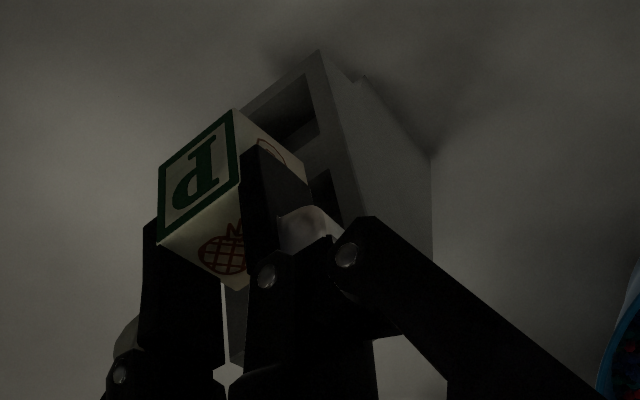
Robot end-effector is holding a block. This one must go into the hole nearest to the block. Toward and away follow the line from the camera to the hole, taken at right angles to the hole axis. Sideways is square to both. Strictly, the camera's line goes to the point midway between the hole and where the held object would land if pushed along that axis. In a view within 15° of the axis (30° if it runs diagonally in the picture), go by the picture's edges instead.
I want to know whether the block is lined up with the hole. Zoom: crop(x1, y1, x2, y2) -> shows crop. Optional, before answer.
crop(100, 90, 400, 390)
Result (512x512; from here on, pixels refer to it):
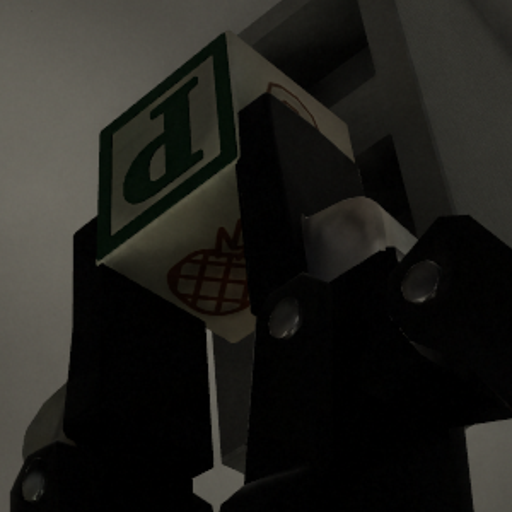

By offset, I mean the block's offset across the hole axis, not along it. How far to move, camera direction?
3 mm toward the camera.

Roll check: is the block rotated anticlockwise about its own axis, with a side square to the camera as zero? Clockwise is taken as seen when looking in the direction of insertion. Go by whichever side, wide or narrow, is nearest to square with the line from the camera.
no

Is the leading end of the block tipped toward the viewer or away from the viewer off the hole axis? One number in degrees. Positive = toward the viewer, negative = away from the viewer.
+0.7

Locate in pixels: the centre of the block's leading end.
[294, 232]

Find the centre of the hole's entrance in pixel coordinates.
[329, 254]

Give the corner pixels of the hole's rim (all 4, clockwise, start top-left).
[247, 231], [390, 132], [428, 280], [263, 383]

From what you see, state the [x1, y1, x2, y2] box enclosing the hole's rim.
[247, 132, 428, 383]

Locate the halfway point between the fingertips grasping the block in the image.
[215, 194]

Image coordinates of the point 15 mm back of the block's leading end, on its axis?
[230, 189]

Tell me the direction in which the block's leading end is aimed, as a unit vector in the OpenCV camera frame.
[0.62, 0.48, 0.62]

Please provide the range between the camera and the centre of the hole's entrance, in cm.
18.6 cm

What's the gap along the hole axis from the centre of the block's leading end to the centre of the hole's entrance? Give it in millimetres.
6 mm

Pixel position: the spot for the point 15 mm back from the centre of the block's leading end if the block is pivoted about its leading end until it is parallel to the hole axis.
[231, 188]

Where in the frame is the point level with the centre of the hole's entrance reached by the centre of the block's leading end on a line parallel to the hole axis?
[317, 249]
